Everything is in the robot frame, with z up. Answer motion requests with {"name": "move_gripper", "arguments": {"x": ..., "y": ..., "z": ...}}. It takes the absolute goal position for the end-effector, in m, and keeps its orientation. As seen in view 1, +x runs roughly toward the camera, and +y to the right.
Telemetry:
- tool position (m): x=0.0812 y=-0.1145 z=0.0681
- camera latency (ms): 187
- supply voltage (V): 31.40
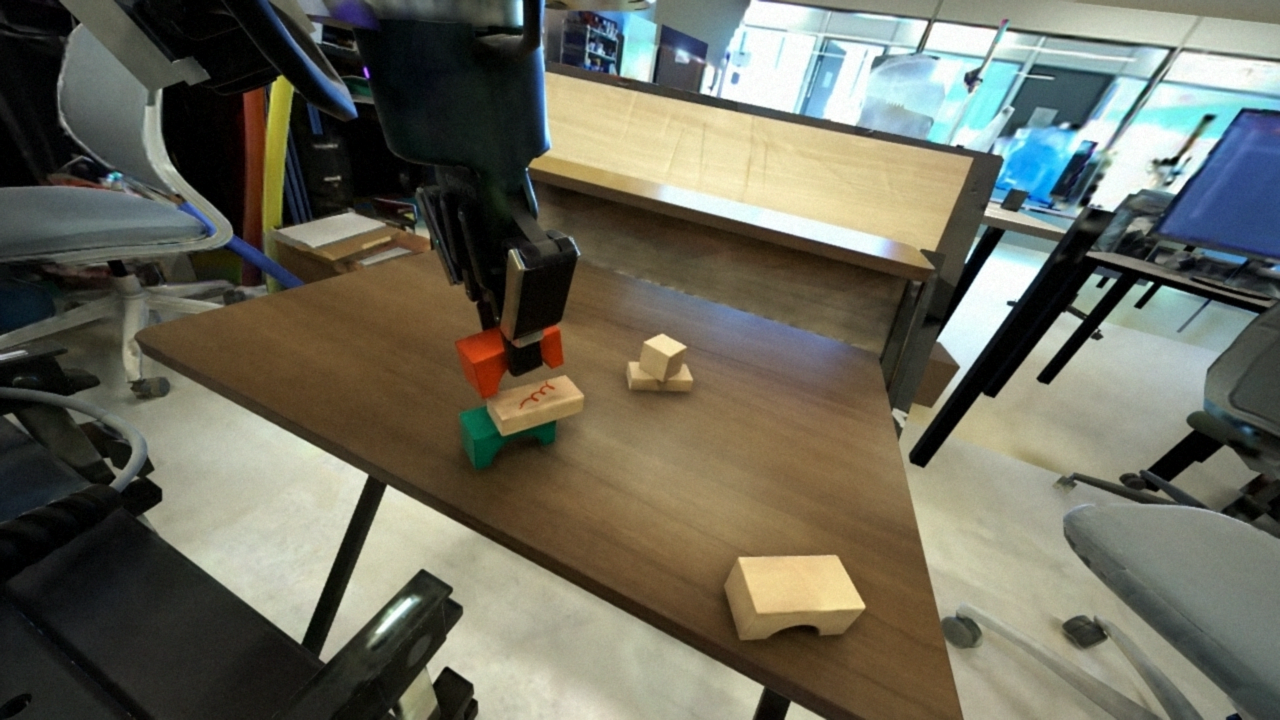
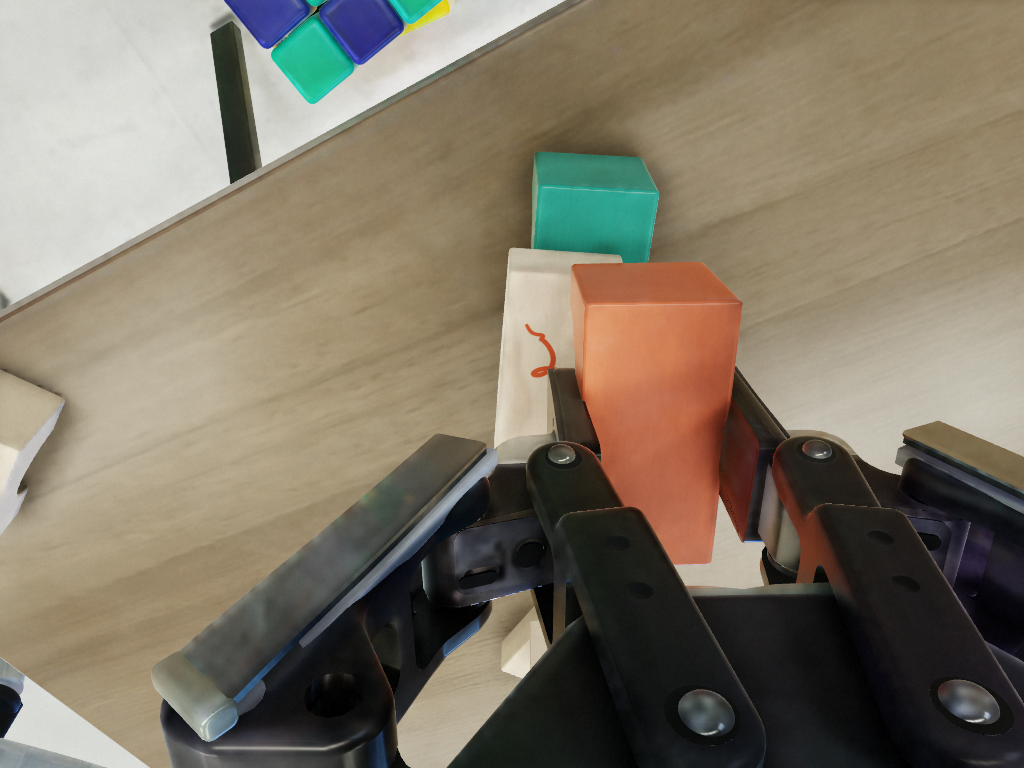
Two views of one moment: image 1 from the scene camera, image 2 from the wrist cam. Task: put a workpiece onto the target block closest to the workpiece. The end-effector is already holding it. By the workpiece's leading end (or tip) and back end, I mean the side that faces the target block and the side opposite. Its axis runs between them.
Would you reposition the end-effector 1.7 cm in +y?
{"name": "move_gripper", "arguments": {"x": 0.0812, "y": -0.0975, "z": 0.0681}}
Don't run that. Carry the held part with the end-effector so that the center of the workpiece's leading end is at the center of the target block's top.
{"name": "move_gripper", "arguments": {"x": 0.0902, "y": -0.0986, "z": 0.0552}}
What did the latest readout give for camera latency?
187 ms
